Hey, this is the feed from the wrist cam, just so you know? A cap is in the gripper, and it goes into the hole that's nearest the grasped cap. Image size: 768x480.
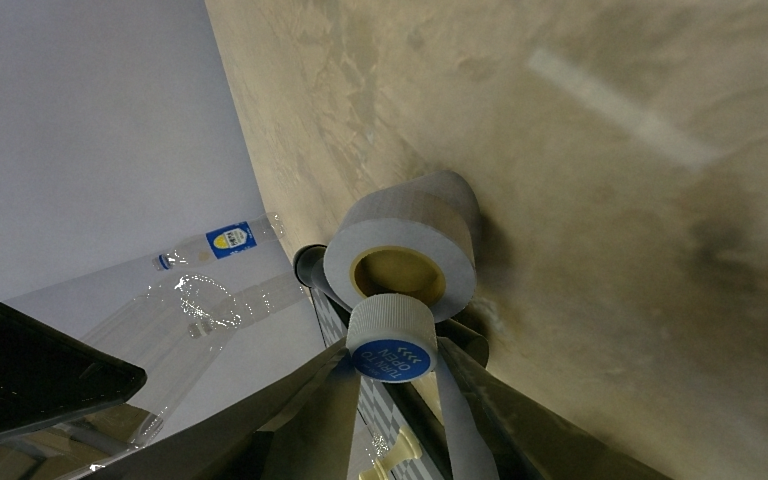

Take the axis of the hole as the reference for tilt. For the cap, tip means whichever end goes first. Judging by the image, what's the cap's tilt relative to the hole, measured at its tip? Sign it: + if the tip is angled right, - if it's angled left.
-7.5°

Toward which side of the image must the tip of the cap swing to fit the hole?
Right

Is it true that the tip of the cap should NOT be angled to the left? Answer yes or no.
yes

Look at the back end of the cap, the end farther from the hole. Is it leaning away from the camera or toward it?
Toward it

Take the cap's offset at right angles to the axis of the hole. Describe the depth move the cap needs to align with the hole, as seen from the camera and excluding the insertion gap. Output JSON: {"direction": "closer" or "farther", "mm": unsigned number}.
{"direction": "closer", "mm": 11.7}

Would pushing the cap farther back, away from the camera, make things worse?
Yes
